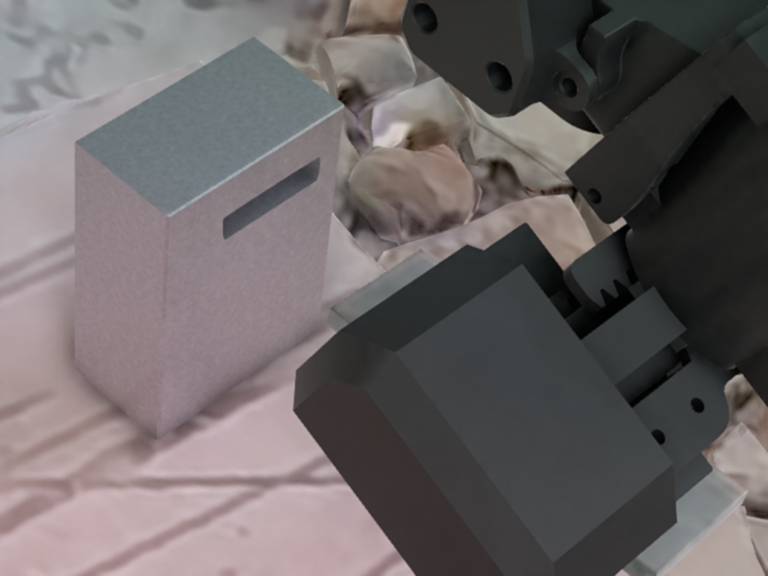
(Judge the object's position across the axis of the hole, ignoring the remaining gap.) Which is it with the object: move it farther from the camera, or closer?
Move it closer to the camera, 2.9 mm.

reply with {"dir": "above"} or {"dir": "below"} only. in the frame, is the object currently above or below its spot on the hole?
{"dir": "below"}

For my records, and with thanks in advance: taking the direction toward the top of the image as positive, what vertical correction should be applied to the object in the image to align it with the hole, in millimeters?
+1.6 mm

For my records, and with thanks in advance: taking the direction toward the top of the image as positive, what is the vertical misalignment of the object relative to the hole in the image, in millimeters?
-1.6 mm

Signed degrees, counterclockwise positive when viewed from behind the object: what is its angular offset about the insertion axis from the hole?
-3

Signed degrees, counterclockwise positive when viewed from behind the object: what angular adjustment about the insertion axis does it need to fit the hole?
+3

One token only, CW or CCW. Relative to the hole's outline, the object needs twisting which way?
CCW
